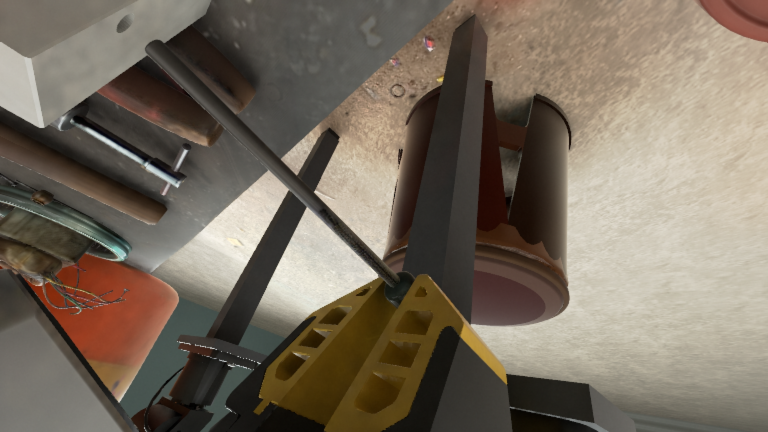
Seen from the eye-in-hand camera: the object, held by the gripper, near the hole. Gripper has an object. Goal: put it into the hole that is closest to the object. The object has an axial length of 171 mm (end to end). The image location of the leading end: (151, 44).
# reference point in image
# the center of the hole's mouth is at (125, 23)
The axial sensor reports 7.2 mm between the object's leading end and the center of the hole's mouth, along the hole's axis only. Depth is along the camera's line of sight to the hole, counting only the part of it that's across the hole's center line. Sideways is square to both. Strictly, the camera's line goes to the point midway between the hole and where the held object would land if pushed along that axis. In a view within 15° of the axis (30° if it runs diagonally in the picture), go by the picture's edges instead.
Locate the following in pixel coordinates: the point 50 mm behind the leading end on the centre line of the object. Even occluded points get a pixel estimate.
(294, 188)
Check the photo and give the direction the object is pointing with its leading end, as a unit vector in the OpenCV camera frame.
[-0.59, -0.69, -0.42]
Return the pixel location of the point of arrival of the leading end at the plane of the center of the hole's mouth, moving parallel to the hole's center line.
(119, 18)
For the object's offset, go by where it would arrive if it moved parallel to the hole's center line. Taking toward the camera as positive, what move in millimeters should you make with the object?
-4.0 mm
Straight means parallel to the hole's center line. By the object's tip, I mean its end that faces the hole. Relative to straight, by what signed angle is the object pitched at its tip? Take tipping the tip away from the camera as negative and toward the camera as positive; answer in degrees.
-6.1°
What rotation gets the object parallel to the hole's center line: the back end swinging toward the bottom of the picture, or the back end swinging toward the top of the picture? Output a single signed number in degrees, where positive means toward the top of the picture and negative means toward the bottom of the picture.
8.4
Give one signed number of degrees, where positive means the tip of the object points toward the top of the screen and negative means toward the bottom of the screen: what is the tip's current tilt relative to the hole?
8.4
